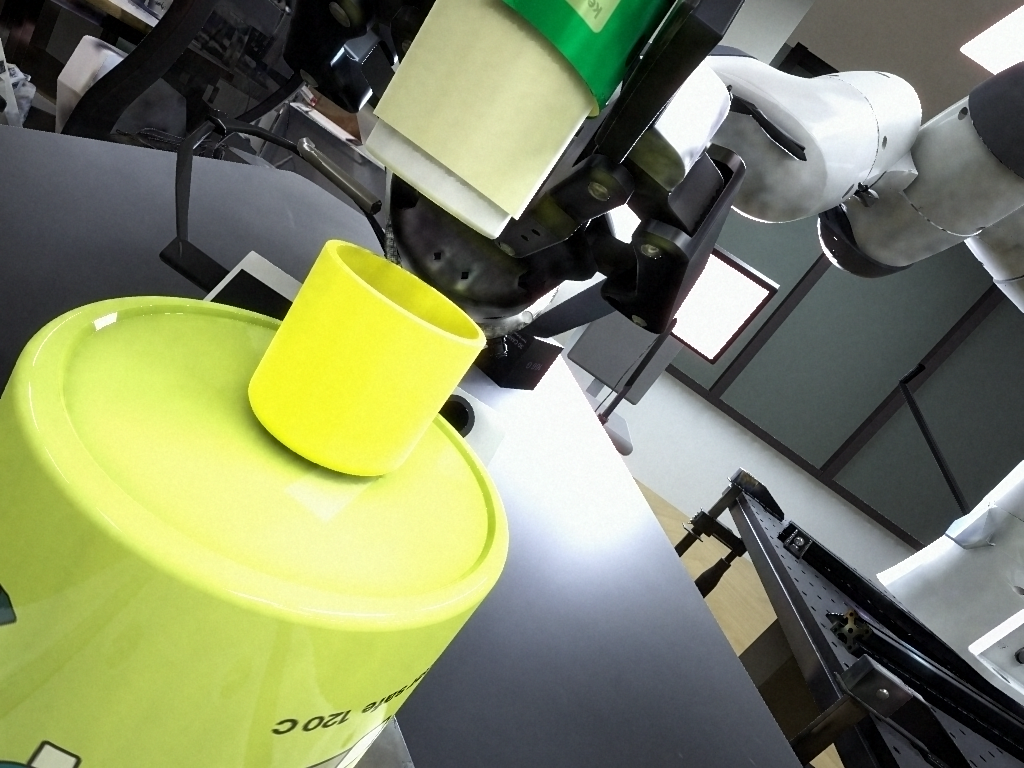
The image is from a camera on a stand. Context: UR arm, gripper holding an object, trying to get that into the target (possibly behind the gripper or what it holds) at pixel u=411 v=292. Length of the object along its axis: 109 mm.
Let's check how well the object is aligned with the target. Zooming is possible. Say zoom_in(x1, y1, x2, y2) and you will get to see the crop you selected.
zoom_in(190, 0, 700, 510)
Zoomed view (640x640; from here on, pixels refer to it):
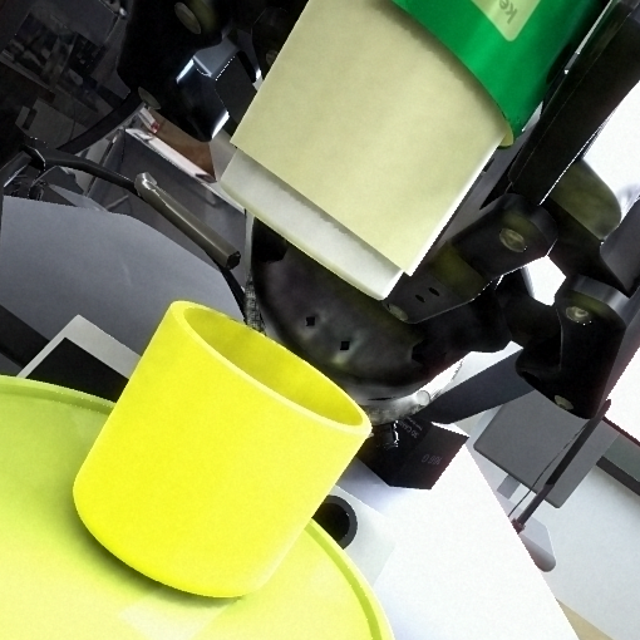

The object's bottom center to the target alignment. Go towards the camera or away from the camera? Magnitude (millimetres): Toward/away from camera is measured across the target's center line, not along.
towards, 0.7 mm

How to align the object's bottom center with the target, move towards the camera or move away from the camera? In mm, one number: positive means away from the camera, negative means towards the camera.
-0.7

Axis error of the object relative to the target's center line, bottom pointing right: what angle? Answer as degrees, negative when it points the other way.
-1

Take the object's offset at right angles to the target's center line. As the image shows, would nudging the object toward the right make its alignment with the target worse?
No
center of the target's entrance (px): [278, 366]
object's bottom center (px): [303, 246]
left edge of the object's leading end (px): [218, 185]
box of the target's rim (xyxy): [184, 307, 362, 425]
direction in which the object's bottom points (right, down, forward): [-0.57, 0.78, 0.24]
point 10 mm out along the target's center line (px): [317, 303]
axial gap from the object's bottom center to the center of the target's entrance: 15.1 mm
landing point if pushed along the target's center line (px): [244, 344]
